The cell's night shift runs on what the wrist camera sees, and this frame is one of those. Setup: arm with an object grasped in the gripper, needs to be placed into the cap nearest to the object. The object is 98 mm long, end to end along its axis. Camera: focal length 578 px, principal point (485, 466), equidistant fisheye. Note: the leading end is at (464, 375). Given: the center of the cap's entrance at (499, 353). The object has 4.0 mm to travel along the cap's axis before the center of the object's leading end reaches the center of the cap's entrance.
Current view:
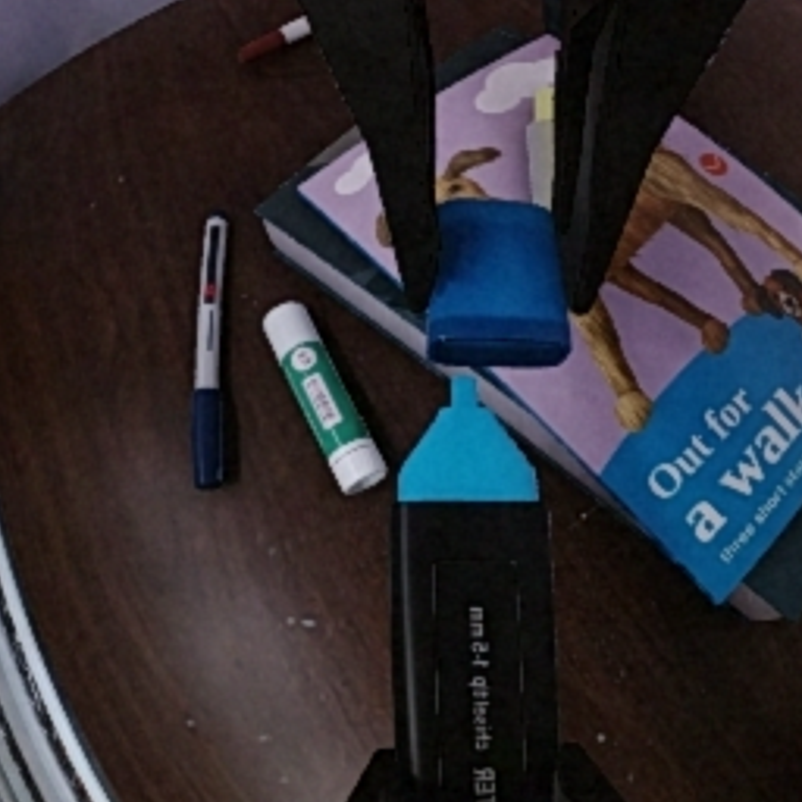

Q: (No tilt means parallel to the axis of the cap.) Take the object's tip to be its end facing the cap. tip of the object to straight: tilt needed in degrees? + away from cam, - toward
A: -5°
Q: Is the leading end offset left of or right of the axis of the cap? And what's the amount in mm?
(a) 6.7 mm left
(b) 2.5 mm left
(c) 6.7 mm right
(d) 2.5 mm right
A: a
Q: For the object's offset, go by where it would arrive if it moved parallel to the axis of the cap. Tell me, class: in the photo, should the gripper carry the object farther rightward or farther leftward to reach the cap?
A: It should carry it farther rightward.
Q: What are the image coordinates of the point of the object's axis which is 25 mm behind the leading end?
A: (467, 507)
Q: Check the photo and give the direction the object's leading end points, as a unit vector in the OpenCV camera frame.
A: [-0.04, -0.95, 0.30]
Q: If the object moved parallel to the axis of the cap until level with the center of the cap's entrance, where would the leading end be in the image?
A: (463, 355)
